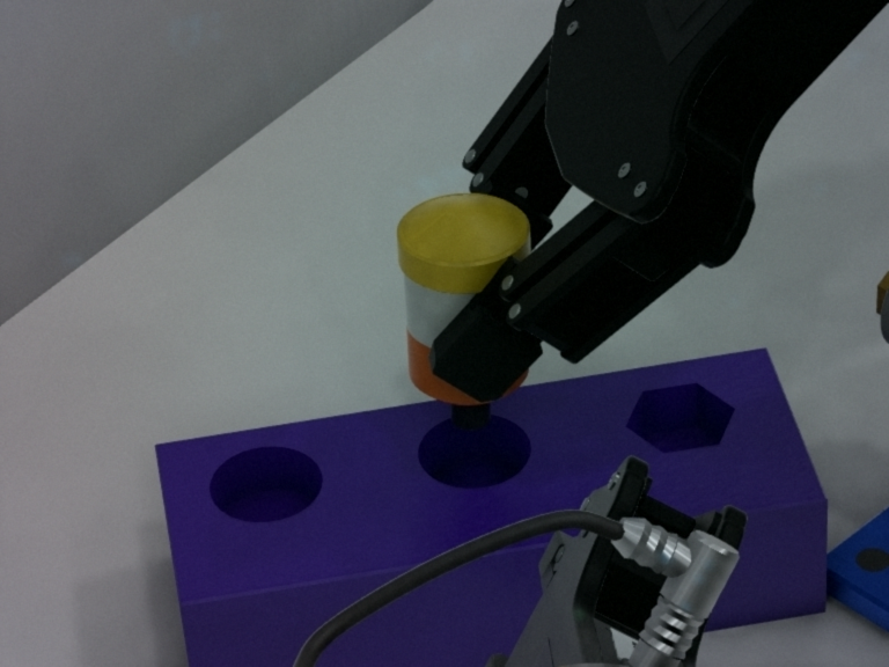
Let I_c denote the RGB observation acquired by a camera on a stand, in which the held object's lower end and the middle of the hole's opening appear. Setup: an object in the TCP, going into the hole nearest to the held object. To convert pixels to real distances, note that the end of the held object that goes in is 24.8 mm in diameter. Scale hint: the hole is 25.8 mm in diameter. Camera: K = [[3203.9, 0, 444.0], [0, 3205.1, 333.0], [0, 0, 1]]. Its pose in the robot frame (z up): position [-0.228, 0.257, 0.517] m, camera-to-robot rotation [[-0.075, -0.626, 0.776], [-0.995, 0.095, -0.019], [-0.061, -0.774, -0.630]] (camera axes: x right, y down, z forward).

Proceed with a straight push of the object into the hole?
No. Swing the object's rear end 4° towards the camera, pivoting on its bottom. Then push it straight in.
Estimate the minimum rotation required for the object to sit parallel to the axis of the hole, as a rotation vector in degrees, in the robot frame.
[-2, -4, 0]
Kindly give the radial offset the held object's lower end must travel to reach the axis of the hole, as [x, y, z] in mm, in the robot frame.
[0.3, -0.3, 0.0]
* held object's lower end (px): [471, 420]
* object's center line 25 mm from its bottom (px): [467, 329]
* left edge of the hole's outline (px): [417, 454]
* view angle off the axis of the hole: 49°
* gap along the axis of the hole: 9.4 mm
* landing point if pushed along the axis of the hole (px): [473, 451]
